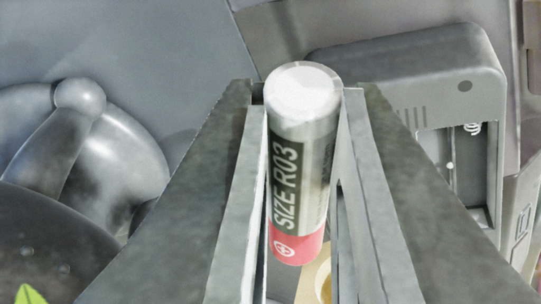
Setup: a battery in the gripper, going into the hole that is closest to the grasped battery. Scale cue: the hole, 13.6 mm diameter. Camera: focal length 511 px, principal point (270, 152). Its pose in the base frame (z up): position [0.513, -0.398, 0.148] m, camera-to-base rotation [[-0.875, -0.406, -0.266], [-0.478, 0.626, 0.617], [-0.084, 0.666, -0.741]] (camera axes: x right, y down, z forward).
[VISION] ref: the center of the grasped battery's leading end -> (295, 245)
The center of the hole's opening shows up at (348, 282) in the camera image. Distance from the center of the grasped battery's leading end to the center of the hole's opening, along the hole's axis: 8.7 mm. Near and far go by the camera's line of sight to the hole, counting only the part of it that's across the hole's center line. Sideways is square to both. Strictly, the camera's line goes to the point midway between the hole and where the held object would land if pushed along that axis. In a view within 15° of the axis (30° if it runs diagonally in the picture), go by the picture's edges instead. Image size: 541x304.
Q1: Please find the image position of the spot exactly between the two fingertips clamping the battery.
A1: (300, 108)
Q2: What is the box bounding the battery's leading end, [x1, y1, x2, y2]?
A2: [270, 222, 320, 268]
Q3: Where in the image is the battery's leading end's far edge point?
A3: (285, 224)
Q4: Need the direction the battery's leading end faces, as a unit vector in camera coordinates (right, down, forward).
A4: [0.02, 0.59, 0.81]
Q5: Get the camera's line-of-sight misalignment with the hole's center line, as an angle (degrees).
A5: 22°
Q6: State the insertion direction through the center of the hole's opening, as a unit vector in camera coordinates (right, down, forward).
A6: [0.28, 0.56, 0.78]
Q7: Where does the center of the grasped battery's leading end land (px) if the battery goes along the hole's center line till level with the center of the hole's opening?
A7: (305, 262)
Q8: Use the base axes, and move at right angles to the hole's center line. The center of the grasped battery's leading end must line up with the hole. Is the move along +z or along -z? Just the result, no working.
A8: +z
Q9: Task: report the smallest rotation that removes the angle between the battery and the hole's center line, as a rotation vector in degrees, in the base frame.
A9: [-3, 2, 15]
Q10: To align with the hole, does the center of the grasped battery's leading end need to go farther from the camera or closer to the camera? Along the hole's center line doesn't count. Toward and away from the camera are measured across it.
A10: closer
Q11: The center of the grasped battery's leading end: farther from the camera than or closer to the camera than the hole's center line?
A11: farther
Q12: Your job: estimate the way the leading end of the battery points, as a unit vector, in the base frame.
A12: [-0.47, 0.86, -0.20]
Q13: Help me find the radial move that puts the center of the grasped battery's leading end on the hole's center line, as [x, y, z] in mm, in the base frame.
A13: [-7.0, -5.2, 5.0]
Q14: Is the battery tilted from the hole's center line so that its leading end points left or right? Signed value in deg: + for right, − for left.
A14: -14
